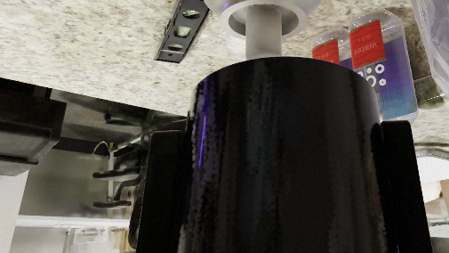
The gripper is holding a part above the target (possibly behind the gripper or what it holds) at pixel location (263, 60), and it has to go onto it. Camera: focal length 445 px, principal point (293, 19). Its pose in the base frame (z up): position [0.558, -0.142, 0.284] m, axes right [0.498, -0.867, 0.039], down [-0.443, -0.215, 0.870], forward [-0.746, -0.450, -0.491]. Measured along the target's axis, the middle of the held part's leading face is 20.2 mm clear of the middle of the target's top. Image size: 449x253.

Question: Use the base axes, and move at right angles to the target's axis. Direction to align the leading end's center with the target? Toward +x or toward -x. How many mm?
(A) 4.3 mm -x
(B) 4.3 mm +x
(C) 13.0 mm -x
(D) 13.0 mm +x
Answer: C

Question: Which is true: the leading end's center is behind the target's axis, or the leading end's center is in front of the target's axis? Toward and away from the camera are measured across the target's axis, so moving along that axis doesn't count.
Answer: in front

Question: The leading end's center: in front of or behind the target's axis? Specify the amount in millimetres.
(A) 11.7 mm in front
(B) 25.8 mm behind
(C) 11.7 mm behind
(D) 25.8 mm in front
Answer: A

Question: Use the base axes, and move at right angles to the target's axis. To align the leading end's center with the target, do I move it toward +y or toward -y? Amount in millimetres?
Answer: 0.5 mm -y

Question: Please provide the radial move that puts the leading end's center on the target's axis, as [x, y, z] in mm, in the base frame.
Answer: [-13.0, -0.5, 0.0]

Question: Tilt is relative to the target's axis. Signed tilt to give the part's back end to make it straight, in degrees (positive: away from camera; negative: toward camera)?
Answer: +9.6°

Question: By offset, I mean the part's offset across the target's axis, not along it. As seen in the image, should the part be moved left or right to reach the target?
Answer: Left

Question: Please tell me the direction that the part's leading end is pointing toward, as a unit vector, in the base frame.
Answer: [-0.14, -0.10, -0.99]

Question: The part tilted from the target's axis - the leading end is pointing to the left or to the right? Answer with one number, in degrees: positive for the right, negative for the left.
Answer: 1.2

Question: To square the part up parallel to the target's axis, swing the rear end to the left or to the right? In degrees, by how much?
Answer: 1.2° right

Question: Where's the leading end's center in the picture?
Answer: (283, 108)

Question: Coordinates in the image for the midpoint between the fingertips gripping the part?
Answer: (282, 126)

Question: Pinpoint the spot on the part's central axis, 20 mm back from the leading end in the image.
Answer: (284, 180)

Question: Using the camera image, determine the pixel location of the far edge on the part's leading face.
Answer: (282, 146)

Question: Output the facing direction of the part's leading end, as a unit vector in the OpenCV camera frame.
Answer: [-0.02, -0.78, 0.63]

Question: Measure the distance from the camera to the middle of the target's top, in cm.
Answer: 14.5 cm

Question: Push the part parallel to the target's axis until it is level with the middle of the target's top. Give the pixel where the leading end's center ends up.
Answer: (281, 43)
